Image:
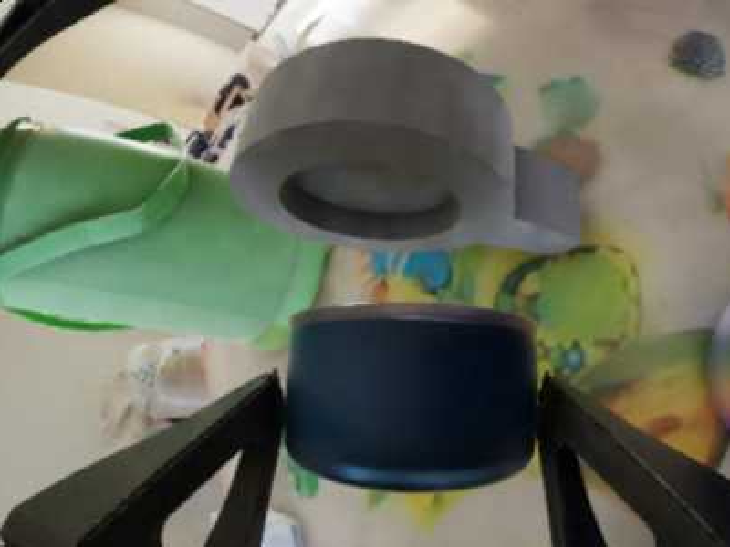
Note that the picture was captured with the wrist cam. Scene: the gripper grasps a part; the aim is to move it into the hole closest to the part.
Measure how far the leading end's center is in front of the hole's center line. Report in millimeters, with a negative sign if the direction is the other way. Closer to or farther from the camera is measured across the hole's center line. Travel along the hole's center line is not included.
36.1

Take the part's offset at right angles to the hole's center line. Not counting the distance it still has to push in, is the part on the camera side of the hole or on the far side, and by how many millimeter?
On the camera side, 36.1 mm.

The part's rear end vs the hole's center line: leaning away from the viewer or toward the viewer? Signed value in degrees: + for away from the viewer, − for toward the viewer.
0

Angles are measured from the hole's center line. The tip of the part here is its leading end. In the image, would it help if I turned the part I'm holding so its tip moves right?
Yes

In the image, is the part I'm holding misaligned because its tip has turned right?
No
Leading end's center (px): [413, 323]
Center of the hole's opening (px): [369, 208]
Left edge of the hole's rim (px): [280, 203]
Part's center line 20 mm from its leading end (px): [411, 392]
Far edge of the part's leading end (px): [404, 334]
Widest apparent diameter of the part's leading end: 249 px
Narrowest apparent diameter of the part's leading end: 34 px
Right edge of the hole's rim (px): [459, 219]
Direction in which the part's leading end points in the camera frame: [0.03, -1.00, 0.05]
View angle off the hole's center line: 66 degrees
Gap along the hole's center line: 50.5 mm
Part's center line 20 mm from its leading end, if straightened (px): [407, 392]
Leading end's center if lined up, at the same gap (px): [354, 329]
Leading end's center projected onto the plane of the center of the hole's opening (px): [427, 170]
